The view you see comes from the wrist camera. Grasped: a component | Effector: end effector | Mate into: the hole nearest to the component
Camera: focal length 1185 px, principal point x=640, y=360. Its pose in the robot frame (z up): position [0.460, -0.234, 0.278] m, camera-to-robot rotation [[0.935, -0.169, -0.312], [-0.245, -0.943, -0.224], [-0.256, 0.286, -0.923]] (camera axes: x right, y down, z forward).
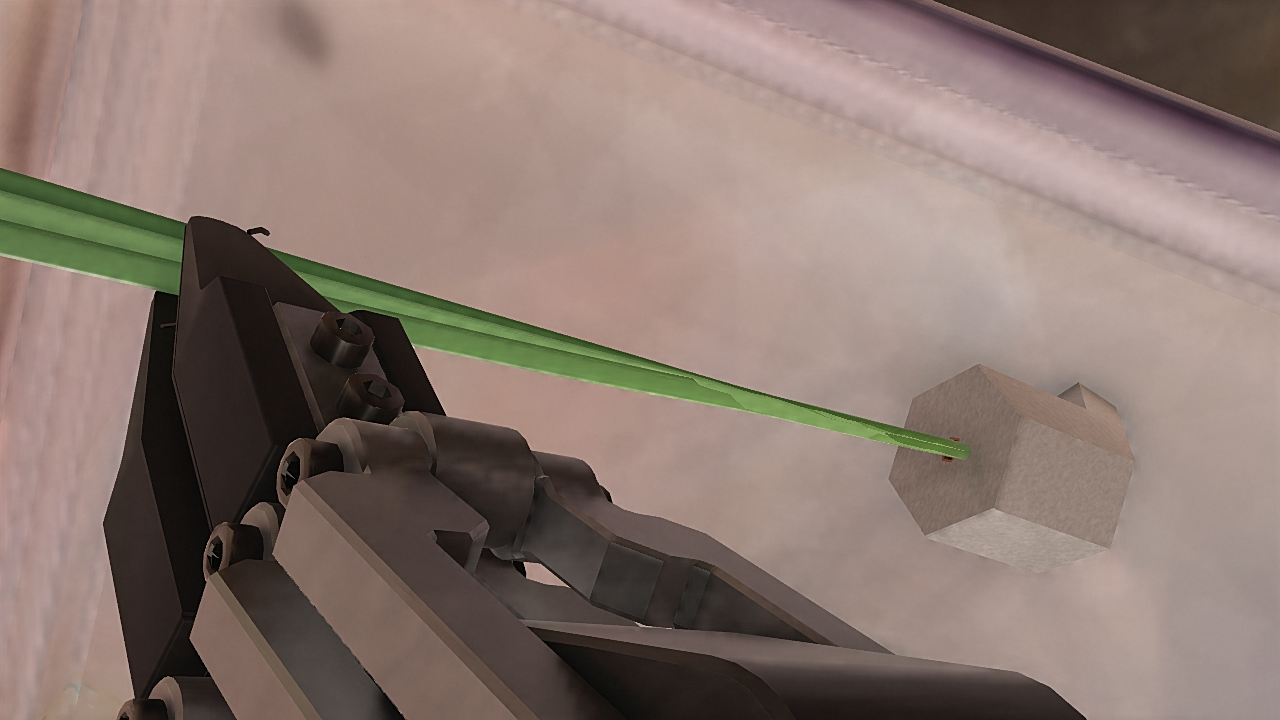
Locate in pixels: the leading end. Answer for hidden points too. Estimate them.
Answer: x=966, y=452
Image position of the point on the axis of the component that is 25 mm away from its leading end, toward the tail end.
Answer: x=889, y=432
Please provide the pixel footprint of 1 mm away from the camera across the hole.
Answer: 3.3
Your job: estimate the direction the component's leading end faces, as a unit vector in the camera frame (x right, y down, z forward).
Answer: [0.77, 0.20, 0.61]
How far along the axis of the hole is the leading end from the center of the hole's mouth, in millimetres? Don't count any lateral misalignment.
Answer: 1.8 mm
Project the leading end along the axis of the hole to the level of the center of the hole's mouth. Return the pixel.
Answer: x=972, y=454
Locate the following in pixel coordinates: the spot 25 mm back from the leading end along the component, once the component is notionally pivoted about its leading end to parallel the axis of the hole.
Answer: x=877, y=419
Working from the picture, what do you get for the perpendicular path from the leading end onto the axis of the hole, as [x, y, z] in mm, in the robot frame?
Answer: [-4.5, -0.1, -4.8]
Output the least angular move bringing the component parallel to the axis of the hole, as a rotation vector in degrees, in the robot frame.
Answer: [-8, -8, 1]
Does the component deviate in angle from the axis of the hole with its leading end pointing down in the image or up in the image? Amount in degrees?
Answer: 4° up
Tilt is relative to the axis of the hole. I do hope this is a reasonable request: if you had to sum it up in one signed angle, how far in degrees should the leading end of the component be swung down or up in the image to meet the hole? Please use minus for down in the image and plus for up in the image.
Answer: -4°
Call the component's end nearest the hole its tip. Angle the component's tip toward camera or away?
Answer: toward
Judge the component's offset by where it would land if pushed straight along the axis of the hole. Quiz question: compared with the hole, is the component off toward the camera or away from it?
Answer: Toward it
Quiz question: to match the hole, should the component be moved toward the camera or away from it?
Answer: Away from it
